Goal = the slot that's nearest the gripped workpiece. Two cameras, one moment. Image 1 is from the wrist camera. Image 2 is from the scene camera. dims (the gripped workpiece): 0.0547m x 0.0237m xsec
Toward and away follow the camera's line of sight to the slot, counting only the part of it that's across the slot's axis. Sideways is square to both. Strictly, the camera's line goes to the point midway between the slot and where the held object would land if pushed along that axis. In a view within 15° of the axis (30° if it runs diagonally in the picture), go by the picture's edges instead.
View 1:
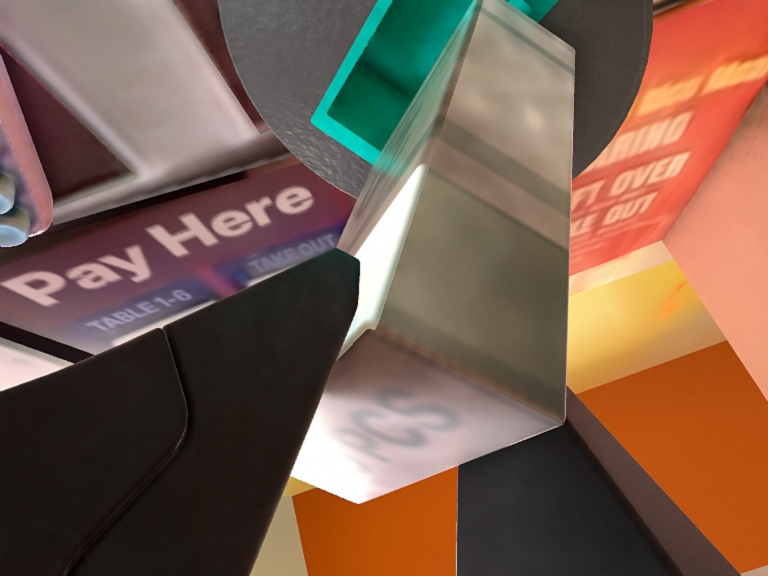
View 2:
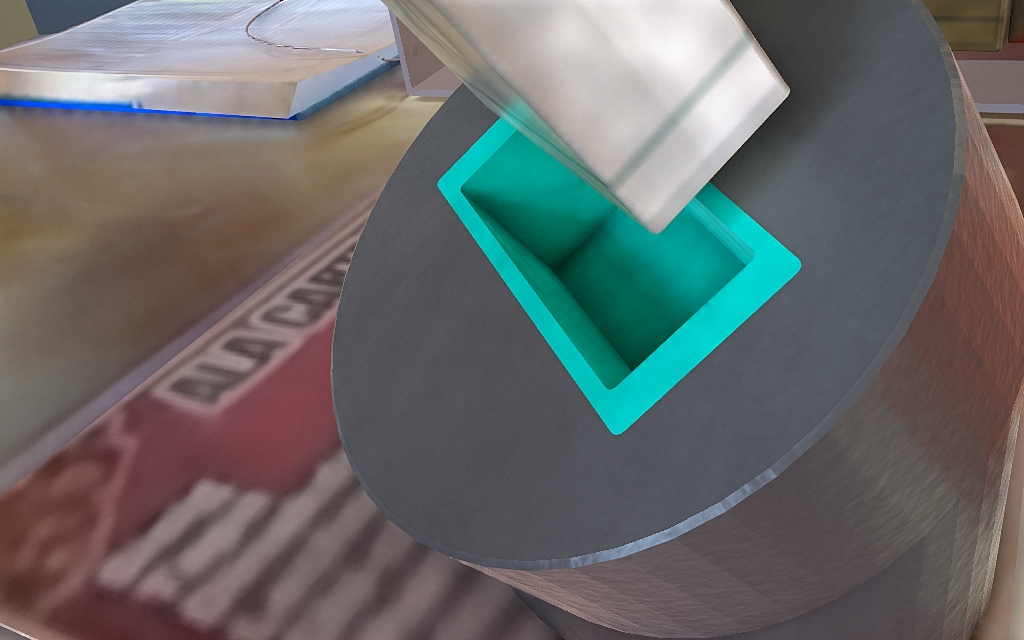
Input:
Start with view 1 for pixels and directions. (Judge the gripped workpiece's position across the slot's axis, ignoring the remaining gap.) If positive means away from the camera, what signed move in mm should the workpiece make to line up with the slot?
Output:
-1.2 mm

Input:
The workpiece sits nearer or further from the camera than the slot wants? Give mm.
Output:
Further, 1.2 mm.

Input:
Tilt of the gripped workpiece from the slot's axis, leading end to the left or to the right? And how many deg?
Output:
Left, 1°

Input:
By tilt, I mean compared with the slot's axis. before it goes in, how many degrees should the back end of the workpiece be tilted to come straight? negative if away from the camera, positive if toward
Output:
-4°

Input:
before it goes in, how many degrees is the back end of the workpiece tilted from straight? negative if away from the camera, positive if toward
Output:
+4°

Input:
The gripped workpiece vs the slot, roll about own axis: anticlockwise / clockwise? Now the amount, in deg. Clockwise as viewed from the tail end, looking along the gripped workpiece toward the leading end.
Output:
Anticlockwise, 5°

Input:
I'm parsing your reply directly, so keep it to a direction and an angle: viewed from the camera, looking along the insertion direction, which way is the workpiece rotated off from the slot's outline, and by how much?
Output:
counterclockwise 5°

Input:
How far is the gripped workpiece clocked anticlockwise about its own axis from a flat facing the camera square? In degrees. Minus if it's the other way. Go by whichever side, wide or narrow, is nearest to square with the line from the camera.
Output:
-18

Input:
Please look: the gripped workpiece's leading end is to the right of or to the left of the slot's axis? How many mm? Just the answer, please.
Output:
Right, 14.9 mm

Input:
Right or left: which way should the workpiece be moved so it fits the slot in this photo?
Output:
left
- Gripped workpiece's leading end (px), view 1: (458, 118)
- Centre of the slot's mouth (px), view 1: (413, 69)
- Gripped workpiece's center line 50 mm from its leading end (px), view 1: (414, 264)
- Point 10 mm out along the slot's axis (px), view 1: (403, 91)
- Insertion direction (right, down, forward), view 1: [0.29, -0.78, 0.56]
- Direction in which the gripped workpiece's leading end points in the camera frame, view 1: [0.25, -0.75, 0.62]
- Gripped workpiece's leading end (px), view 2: (614, 99)
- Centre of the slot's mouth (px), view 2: (584, 216)
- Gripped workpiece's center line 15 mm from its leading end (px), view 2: (552, 28)
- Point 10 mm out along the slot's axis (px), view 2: (547, 179)
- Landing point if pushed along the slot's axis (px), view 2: (647, 138)
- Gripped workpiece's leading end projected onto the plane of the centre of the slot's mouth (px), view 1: (465, 96)

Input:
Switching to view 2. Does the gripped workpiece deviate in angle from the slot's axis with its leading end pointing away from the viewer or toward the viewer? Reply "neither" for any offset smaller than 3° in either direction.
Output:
Toward
